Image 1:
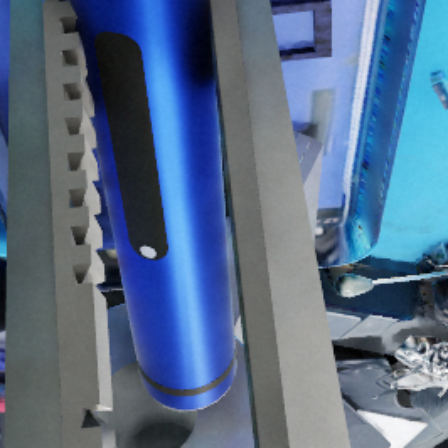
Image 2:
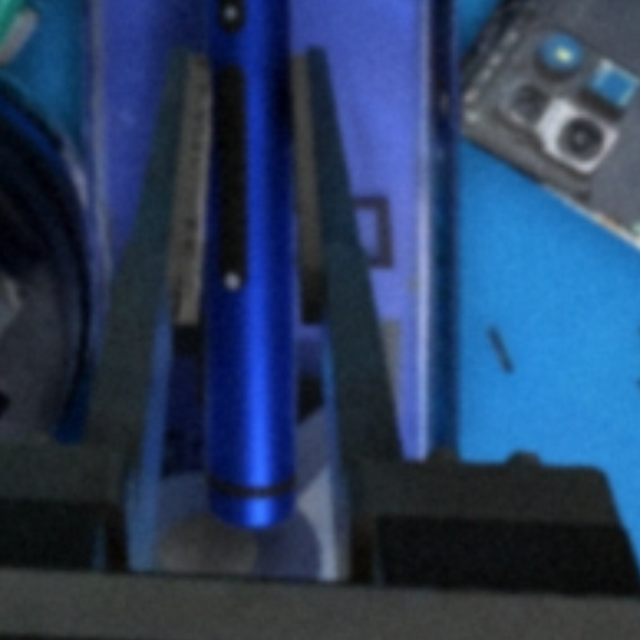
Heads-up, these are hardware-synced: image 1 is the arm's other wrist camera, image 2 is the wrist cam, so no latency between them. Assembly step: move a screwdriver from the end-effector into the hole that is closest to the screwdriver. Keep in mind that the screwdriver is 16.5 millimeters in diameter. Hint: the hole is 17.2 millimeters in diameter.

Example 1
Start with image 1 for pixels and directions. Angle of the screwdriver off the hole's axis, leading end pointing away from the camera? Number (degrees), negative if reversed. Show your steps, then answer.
Leading end at [188, 371]
50 mm back along its center line: [161, 167]
If it were straight, that would be at [165, 236]
The difference has a component of 71.9 px away from the camera
At about 6.61 px/mm, that's 71.9 / 6.61 = 10.9 mm
Its tail end leans asin(10.9 / 50) = 13° that way, so its leading end points towards the camera
=> -13
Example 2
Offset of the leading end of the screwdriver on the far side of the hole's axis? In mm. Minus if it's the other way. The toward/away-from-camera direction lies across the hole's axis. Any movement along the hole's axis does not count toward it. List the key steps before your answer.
Image 1: leading end at [188, 371], hole at [147, 408]
Image 2: leading end at [251, 511], hole at [208, 548]
Let g be the gap along the axis, d the offset away from image 1's camera, and s the offset to the right in image 1
s ≈ 8.2 mm
In image 1 it looks 3.6 mm out along the axis: 0.32 g + 0.95 d - 0.07 s = 3.6
In image 2 it looks 5.6 mm out along the axis: 0.77 g + 0.64 d + 0.06 s = 5.6
Solving: g = 4.1 mm, d = 3.0 mm
=> 3.0
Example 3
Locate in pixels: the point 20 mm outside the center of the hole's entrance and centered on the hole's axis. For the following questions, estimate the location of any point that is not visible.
[135, 367]
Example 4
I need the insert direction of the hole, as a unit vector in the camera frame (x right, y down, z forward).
[0.07, 0.58, 0.81]
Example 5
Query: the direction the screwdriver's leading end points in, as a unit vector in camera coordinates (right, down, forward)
[0.08, 0.75, 0.66]
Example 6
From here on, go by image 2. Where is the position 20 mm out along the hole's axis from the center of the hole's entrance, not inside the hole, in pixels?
[206, 443]
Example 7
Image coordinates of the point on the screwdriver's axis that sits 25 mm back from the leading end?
[250, 365]
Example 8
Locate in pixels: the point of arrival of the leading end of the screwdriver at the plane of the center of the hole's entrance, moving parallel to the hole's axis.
[252, 532]
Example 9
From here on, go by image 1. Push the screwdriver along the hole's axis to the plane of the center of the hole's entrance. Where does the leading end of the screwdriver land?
[190, 380]
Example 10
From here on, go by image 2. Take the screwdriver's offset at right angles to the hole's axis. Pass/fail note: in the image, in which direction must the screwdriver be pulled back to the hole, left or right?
Left
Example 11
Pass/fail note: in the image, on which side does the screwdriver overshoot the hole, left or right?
Right
